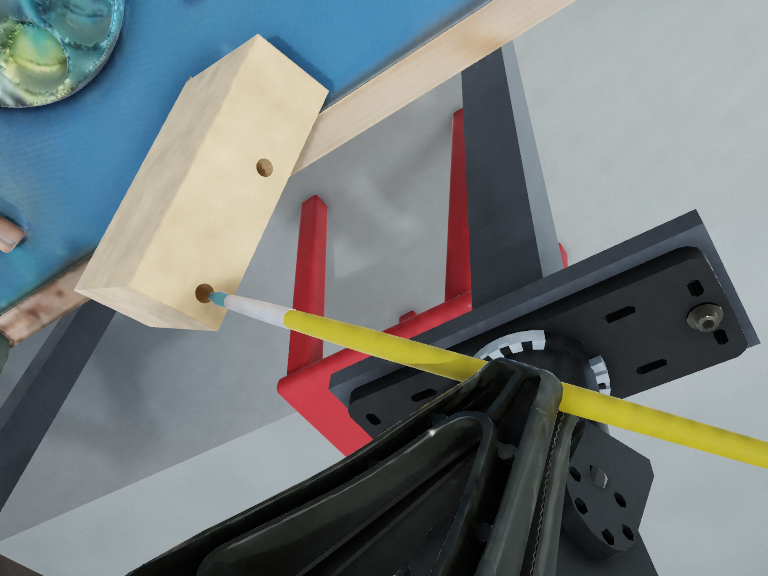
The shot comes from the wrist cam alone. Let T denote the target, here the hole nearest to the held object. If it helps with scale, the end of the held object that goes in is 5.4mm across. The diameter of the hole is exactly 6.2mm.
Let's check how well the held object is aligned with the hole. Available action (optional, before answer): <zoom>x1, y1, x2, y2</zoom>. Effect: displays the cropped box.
<zoom>160, 250, 260, 350</zoom>
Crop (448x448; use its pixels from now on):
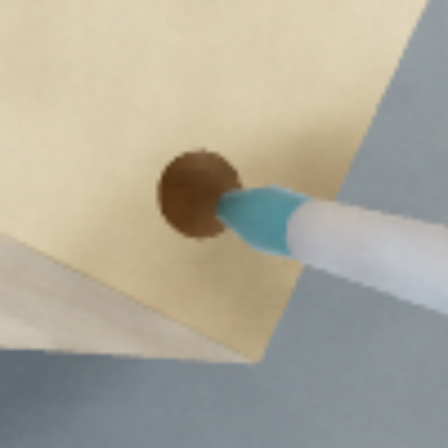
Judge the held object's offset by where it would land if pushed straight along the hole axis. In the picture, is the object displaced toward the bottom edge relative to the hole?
Yes
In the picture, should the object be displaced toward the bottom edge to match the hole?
No
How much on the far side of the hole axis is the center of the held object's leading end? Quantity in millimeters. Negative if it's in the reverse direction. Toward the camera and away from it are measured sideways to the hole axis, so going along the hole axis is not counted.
1.3
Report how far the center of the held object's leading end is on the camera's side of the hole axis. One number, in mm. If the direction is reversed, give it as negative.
-1.3
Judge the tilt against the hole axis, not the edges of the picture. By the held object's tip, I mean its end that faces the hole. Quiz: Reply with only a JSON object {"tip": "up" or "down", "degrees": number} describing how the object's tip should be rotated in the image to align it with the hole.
{"tip": "down", "degrees": 8.7}
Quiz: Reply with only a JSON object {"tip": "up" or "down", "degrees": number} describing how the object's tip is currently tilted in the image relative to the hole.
{"tip": "up", "degrees": 8.7}
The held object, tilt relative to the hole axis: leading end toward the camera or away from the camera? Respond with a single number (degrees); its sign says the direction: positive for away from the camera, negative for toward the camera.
-4.1
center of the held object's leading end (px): (228,207)
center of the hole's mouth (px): (200,194)
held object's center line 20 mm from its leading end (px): (377,249)
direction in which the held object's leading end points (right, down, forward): [-0.66, -0.13, 0.74]
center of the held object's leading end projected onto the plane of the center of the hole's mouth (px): (218,207)
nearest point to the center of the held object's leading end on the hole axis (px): (209,193)
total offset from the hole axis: 1.6 mm
